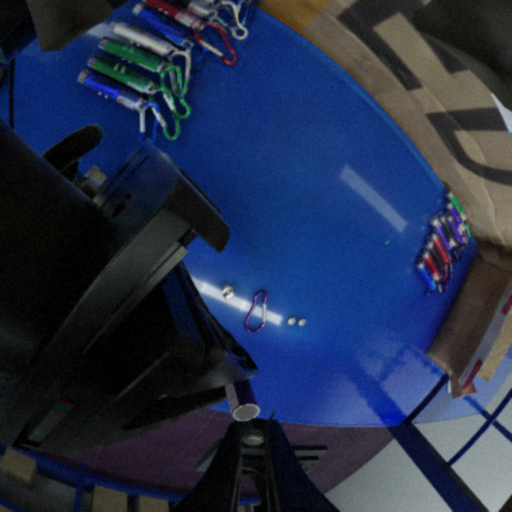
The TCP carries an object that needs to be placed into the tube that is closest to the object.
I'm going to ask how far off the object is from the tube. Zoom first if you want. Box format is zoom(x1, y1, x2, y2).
zoom(190, 380, 290, 480)
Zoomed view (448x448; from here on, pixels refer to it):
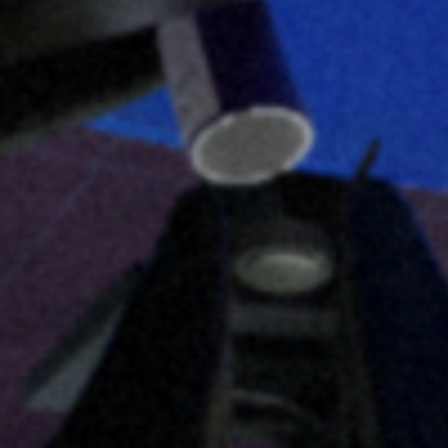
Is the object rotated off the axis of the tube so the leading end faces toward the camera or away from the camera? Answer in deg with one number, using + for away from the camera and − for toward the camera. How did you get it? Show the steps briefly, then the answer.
If it were straight, the object would be seen about 59° from end-on
It's seen about 55° from end-on
Its rear end leans 59 - 55 = 4° toward the camera, so its leading end points away from the camera
Final answer: 4
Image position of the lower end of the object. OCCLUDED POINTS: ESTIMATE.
(284, 243)
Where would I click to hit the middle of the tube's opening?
(252, 146)
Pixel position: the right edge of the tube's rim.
(305, 132)
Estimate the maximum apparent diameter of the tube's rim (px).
109 px
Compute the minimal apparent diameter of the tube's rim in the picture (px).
62 px
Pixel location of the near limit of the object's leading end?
(277, 216)
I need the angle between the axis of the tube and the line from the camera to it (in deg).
54°
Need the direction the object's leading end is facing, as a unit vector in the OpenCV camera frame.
[0.01, -0.27, 0.96]
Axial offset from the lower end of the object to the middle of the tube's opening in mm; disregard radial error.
13.2 mm
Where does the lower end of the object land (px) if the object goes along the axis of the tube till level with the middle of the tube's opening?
(251, 137)
